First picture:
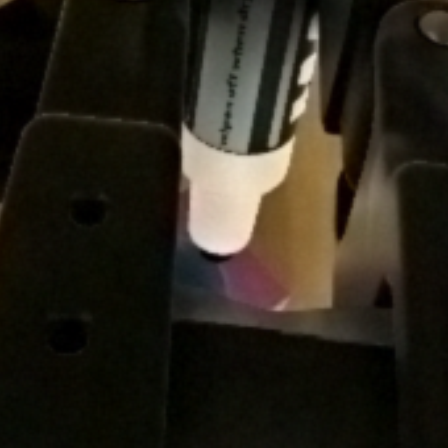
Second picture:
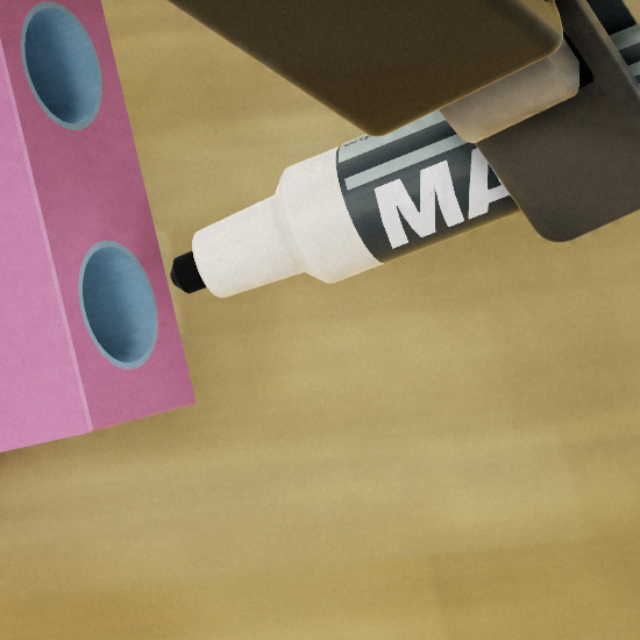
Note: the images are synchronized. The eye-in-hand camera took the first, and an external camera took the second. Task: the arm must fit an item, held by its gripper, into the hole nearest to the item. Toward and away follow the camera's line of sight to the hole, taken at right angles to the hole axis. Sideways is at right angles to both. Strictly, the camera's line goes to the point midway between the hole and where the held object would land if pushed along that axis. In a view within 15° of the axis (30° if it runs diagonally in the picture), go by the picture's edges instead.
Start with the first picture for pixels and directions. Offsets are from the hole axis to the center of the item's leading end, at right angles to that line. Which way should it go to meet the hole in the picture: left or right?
Left

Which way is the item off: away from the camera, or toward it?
toward

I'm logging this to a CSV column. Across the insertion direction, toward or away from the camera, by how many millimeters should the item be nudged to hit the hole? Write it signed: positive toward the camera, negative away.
-2.9

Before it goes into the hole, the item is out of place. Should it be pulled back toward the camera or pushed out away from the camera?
Pushed out

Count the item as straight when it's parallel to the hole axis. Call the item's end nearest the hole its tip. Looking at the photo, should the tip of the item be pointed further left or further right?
It should be pointed further left.

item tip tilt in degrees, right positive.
14
